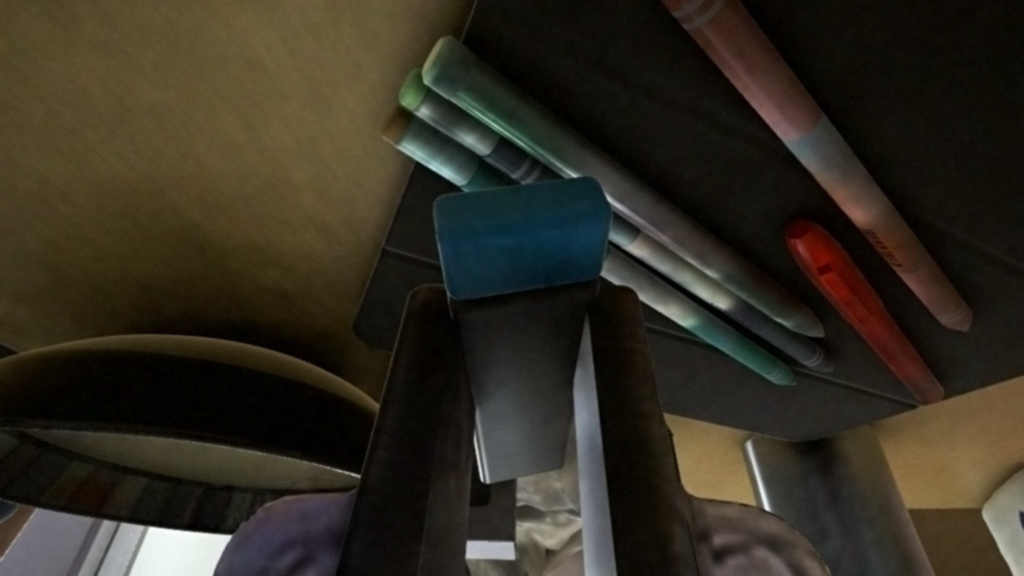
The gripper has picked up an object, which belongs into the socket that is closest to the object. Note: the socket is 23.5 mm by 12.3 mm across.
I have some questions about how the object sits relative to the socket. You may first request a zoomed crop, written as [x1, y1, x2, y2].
[350, 176, 750, 576]
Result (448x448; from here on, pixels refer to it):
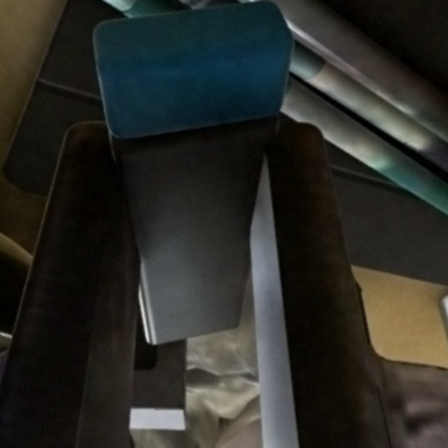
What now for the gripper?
Tilt the object's tail end 5 degrees down in the image, pivoting on its leading end. Roll it 13 degrees clockwise, as seen from its tail end. Move the object 20 mm left and 4 mm up in the image. Then guide it straight in.
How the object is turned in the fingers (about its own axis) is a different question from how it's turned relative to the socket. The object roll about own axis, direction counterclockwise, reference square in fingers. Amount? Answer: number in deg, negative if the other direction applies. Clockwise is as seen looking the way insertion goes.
13
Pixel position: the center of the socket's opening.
(110, 342)
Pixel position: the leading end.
(191, 320)
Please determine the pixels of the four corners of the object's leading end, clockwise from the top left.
(141, 312), (232, 294), (241, 329), (147, 348)
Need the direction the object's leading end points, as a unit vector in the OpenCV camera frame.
[0.01, 0.65, 0.76]
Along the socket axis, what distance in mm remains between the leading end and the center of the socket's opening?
34 mm
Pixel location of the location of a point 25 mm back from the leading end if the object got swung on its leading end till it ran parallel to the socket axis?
(190, 274)
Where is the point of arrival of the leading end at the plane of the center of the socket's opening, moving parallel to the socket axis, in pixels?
(191, 360)
